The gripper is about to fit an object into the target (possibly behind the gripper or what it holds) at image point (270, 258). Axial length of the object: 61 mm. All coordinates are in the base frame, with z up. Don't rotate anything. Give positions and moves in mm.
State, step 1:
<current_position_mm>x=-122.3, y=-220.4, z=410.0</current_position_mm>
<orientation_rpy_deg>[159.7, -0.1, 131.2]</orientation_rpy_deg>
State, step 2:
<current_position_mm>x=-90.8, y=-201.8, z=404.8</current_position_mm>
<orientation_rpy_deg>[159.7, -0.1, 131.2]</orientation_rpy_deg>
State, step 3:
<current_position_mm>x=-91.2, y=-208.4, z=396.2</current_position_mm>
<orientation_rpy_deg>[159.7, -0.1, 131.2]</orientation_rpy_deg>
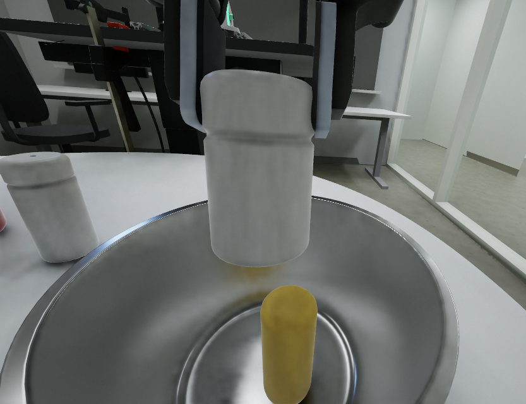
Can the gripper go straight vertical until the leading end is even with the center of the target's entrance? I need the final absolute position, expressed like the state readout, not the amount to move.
x=-91.2, y=-208.4, z=384.6
